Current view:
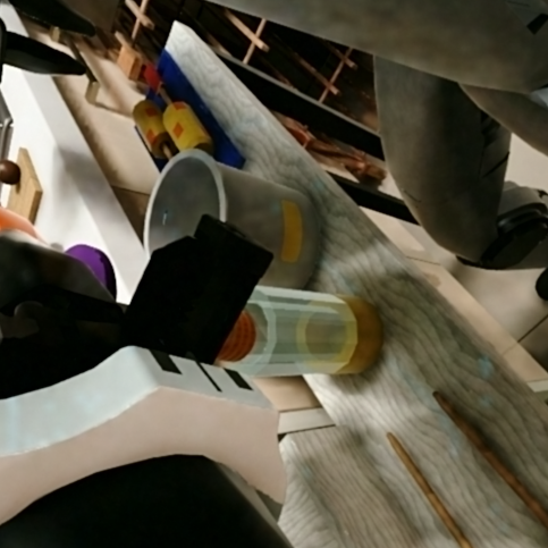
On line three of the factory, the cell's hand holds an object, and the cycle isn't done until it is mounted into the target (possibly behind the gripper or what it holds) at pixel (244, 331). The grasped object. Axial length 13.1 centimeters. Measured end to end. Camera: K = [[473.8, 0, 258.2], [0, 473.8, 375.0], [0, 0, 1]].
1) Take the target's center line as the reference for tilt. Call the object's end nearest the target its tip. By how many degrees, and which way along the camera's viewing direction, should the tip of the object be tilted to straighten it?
10° toward the camera
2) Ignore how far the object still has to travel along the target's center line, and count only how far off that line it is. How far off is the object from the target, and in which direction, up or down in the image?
2.7 mm down
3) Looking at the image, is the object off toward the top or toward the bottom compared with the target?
It's off toward the bottom of the image.
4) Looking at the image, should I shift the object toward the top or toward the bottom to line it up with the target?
Shift it toward the top of the image.
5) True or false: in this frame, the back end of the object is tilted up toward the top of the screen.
True
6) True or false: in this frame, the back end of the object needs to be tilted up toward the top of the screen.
False
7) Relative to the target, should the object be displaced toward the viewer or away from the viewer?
Away from the viewer
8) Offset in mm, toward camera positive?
3.6 mm
